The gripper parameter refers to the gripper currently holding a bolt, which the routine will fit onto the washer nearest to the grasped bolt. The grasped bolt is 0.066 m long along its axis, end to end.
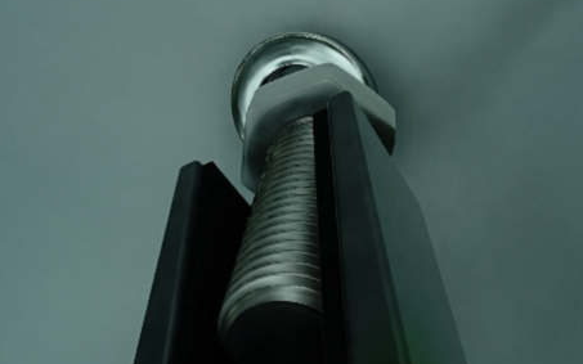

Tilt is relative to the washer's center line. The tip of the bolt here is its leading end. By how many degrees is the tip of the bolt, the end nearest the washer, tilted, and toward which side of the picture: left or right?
15° to the left

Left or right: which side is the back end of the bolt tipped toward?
Right

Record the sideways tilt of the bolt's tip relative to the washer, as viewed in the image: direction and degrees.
Left, 15°

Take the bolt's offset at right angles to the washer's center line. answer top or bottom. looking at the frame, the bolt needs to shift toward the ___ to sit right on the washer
top

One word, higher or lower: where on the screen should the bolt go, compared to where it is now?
higher

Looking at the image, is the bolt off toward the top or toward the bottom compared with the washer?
It's off toward the bottom of the image.

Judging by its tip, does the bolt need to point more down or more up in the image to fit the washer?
down

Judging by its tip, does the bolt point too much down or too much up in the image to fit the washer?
up

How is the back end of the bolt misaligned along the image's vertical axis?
Tilted down

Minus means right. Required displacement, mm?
10.2 mm
